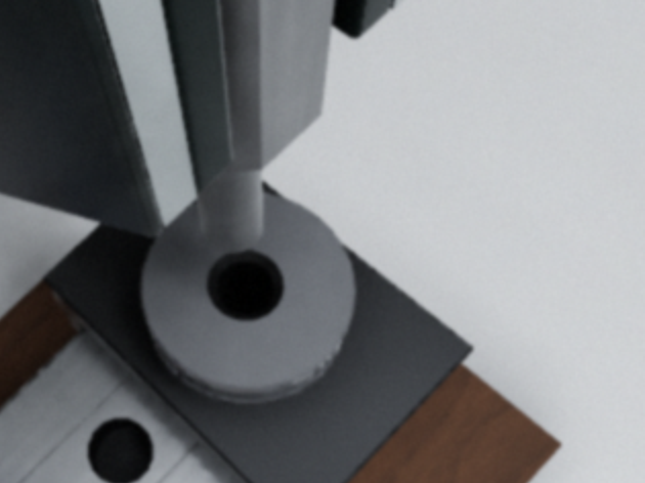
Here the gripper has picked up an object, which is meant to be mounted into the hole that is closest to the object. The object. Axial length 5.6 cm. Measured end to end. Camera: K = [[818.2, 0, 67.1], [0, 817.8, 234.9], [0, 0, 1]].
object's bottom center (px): (232, 229)
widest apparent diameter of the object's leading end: 60 px
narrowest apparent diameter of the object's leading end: 54 px
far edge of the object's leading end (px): (232, 202)
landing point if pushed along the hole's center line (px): (232, 272)
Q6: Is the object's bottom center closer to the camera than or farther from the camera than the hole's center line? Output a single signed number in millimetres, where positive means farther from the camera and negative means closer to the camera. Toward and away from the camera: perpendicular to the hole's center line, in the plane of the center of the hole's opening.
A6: +1
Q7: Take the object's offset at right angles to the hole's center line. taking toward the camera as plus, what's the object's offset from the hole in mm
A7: -1 mm
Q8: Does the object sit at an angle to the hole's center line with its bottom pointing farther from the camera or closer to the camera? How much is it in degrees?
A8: 0.0 degrees
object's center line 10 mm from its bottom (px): (228, 185)
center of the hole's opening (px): (245, 284)
